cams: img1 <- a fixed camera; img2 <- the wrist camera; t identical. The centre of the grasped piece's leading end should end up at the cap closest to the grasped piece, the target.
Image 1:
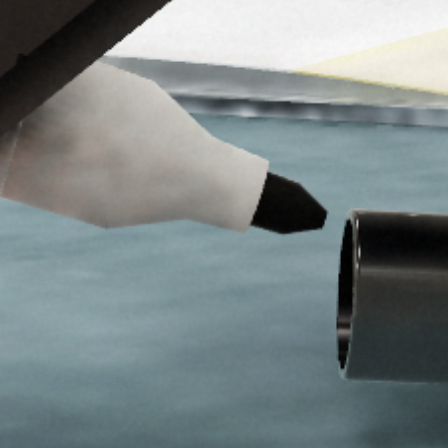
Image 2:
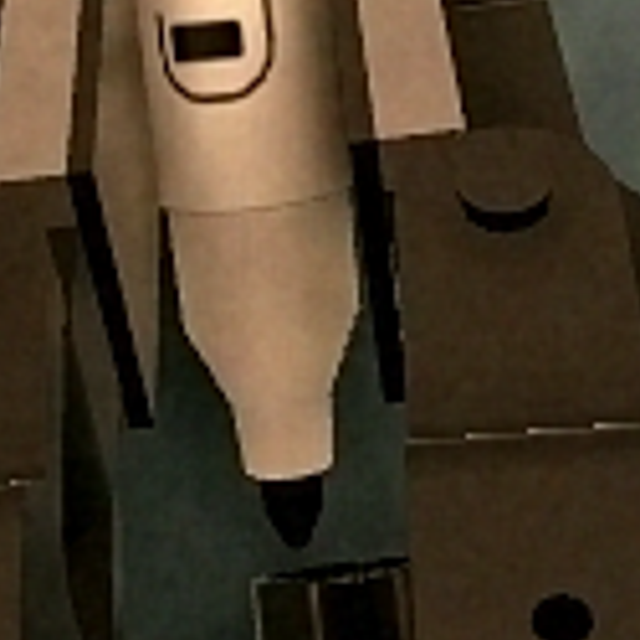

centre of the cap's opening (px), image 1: (345, 294)
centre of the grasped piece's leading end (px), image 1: (324, 219)
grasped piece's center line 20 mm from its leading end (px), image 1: (94, 143)
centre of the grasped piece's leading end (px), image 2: (298, 545)
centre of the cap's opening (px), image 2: (347, 568)
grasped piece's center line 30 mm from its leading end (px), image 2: (250, 139)
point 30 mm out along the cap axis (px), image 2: (298, 177)
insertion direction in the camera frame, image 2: [0.12, 0.98, -0.18]
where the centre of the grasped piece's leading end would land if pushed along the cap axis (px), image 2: (302, 580)
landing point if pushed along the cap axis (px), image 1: (354, 221)
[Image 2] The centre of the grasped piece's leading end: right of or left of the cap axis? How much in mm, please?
left, 3.4 mm
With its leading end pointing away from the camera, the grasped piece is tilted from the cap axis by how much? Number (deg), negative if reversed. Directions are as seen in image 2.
16
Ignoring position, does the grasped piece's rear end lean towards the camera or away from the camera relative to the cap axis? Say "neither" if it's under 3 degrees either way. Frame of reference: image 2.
towards
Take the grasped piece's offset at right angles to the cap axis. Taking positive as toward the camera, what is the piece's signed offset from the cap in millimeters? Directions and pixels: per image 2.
+6.9 mm
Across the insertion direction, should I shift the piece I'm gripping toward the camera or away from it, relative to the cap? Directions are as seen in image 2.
I should shift it away from the camera.
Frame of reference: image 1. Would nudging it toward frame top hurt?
Yes
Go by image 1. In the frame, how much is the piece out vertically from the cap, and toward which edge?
6.2 mm, toward the top edge
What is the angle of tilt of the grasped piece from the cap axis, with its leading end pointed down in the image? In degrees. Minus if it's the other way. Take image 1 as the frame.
16
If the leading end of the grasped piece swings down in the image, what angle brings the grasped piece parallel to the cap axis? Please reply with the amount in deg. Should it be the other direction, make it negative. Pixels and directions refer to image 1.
-16
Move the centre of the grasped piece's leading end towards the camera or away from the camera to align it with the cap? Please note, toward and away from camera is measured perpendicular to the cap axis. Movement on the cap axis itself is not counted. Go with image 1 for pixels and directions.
away
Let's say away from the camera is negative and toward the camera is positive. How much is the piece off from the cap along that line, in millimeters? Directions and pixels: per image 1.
+4.5 mm
